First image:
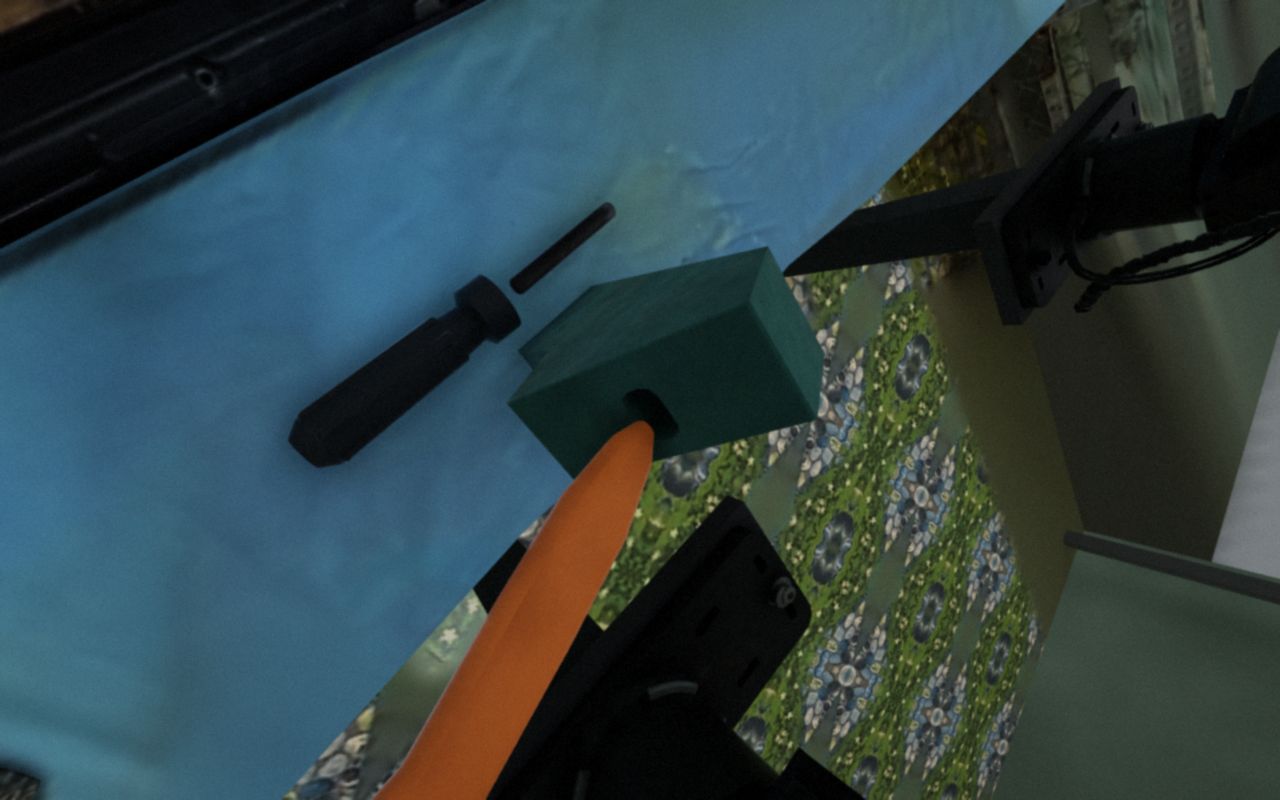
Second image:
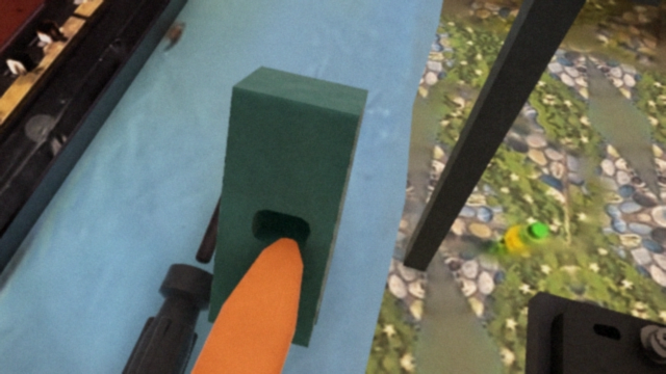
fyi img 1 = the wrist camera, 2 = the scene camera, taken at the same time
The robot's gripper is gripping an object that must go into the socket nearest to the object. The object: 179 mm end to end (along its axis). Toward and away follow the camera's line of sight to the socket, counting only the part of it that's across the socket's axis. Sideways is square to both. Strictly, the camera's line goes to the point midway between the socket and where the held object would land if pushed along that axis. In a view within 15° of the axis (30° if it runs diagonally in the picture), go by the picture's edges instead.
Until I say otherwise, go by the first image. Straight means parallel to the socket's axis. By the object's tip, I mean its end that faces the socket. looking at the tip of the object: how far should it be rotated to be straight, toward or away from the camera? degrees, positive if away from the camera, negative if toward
+5°
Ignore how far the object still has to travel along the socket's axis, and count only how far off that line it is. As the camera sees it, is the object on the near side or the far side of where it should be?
the far side
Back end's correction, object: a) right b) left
a
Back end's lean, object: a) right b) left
b
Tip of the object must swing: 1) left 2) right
1
